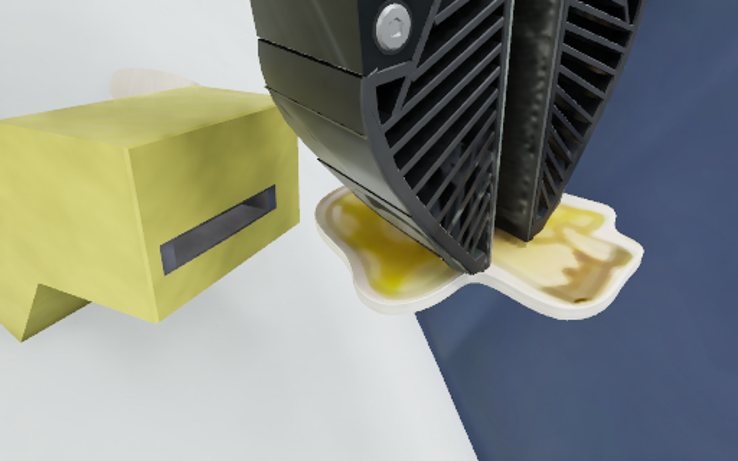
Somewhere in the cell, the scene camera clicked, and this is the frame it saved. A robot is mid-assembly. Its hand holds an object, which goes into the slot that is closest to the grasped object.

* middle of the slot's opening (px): (227, 224)
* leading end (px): (320, 204)
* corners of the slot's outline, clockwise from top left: (172, 241), (268, 190), (269, 210), (176, 267)
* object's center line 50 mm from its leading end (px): (542, 240)
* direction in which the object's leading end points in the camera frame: [-0.92, -0.16, 0.35]
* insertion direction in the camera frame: [-0.92, -0.20, 0.34]
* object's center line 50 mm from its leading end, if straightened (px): (540, 250)
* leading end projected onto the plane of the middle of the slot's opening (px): (250, 190)

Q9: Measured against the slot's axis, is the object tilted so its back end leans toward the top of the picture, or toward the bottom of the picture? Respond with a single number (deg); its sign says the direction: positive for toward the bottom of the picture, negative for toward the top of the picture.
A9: -2

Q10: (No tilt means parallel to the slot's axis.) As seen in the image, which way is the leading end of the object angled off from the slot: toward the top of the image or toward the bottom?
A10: bottom

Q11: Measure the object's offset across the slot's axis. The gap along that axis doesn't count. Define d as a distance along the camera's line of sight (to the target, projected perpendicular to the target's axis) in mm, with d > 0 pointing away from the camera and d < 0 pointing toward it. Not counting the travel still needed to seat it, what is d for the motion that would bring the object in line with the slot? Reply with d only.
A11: -6

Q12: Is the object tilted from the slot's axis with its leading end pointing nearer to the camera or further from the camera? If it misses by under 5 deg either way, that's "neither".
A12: neither

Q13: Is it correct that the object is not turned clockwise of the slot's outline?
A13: Yes

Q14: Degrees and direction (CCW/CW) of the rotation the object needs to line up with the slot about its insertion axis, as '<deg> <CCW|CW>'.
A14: 12 CW
